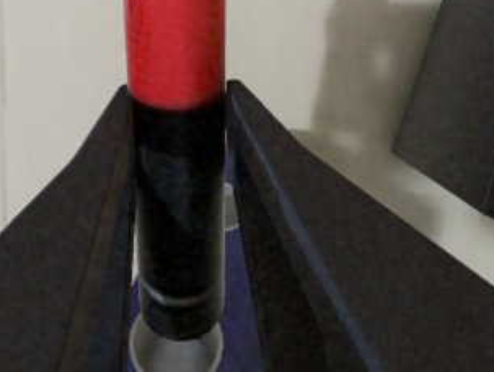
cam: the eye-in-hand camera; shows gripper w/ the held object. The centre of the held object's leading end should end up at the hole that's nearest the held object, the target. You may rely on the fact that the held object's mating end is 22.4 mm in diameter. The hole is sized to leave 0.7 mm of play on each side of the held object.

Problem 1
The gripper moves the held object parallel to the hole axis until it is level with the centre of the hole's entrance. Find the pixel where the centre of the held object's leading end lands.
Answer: [181, 345]

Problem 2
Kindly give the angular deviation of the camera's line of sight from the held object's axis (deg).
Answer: 40°

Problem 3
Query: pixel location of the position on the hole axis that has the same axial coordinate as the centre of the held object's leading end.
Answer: [175, 296]

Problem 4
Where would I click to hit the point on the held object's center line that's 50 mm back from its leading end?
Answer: [177, 139]

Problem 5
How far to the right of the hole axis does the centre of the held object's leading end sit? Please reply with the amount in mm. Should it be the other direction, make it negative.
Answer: 1.6

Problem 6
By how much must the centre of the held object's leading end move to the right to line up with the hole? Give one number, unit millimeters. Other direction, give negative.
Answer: -1.6

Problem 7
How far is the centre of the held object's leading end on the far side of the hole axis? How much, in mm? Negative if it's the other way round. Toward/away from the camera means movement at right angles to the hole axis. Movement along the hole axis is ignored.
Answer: -1.9

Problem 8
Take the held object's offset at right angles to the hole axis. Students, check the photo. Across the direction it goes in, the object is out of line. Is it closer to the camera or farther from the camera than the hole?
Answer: Closer

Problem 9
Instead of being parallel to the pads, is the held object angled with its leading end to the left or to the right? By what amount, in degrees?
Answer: 0°

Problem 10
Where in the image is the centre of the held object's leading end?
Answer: [181, 303]

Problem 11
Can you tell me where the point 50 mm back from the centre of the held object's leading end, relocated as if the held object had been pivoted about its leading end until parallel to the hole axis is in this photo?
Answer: [181, 140]

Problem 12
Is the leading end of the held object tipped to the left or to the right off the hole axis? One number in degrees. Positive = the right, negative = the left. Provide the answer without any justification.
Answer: 1

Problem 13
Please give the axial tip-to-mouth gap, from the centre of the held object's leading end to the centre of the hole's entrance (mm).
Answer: 15.1 mm

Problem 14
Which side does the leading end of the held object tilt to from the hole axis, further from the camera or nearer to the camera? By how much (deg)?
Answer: nearer, 1°

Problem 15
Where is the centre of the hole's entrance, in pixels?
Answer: [175, 338]

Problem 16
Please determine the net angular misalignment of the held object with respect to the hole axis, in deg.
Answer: 1°

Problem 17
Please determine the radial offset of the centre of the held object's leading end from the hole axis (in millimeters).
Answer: 2.5 mm
